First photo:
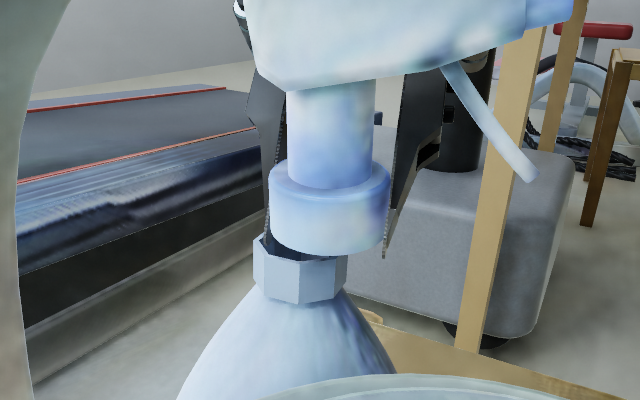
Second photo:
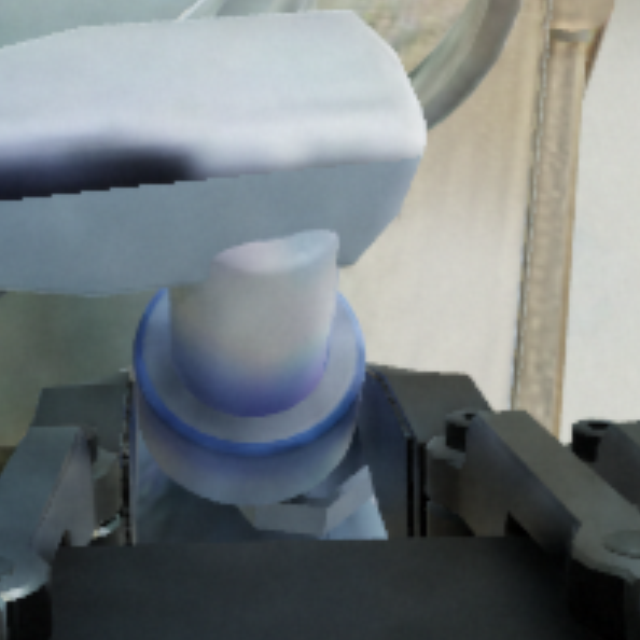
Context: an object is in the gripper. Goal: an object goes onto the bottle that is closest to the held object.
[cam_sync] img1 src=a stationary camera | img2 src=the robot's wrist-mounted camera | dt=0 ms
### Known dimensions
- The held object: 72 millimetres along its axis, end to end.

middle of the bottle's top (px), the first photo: (301, 242)
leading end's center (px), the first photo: (328, 225)
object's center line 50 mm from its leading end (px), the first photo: (331, 39)
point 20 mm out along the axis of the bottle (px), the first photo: (303, 175)
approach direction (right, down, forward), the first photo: [-0.04, 0.93, 0.36]
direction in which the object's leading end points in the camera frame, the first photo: [-0.01, 0.90, 0.43]
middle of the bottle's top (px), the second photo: (299, 423)
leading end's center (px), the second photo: (247, 402)
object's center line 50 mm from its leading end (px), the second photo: (257, 200)
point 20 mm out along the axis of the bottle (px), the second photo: (305, 366)
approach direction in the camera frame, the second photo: [-0.01, 0.56, 0.83]
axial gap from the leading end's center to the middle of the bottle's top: 6.7 mm
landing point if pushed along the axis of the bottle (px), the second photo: (246, 420)
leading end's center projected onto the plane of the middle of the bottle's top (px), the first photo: (327, 247)
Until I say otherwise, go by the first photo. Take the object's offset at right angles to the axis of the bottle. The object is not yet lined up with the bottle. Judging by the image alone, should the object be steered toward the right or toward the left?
Toward the left
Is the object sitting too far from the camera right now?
No
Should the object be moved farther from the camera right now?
Yes
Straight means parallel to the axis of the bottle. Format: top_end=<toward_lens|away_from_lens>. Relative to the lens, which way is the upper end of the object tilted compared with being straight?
top_end=toward_lens
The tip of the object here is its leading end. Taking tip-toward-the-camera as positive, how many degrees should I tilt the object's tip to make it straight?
5 degrees
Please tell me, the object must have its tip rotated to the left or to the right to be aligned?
To the left.
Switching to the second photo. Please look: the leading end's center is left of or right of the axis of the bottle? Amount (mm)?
left, 8.0 mm
